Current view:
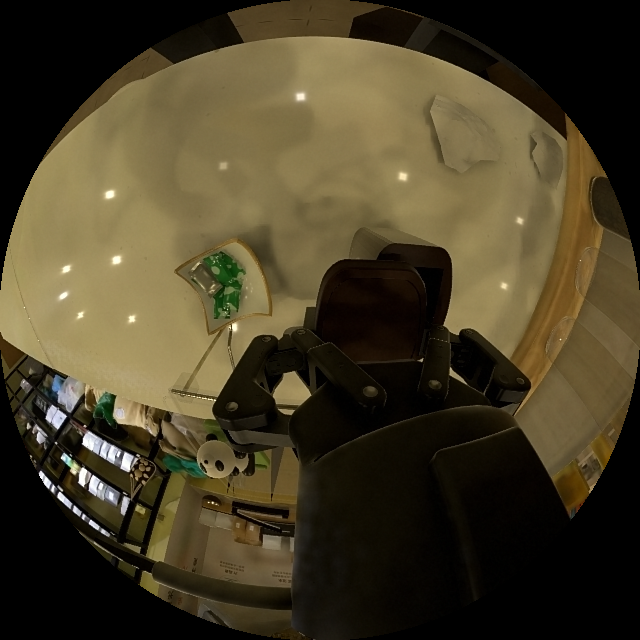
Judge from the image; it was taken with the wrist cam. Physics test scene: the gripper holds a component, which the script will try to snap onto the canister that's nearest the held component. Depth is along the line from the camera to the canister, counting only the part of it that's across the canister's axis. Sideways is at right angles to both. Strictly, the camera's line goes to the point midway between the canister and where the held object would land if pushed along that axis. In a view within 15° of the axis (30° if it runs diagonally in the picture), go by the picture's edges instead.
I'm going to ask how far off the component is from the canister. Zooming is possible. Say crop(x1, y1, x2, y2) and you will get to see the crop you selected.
crop(220, 150, 520, 450)
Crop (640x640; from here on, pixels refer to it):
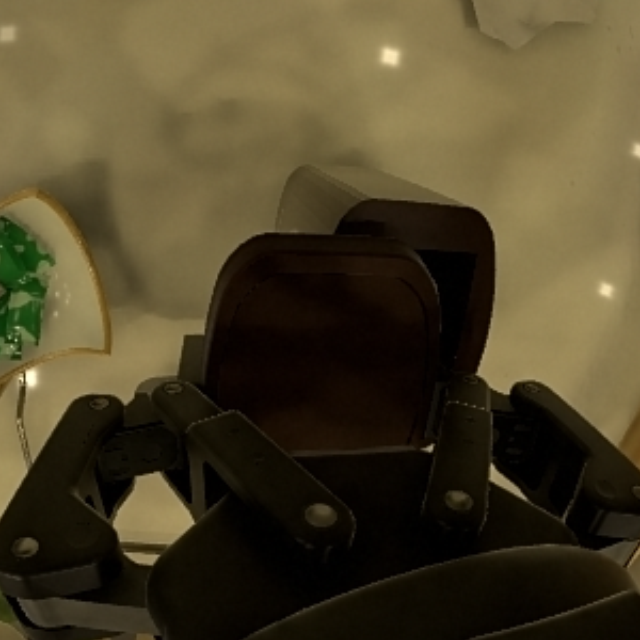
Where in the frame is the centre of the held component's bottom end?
(315, 390)
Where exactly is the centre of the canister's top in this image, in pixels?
(403, 343)
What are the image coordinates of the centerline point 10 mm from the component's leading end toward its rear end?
(321, 409)
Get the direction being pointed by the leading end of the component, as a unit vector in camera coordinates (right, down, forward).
[0.01, -0.49, 0.87]
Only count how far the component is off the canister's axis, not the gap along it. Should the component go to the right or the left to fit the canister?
It should go to the right.
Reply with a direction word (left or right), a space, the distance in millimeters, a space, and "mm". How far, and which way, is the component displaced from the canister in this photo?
left 32.0 mm
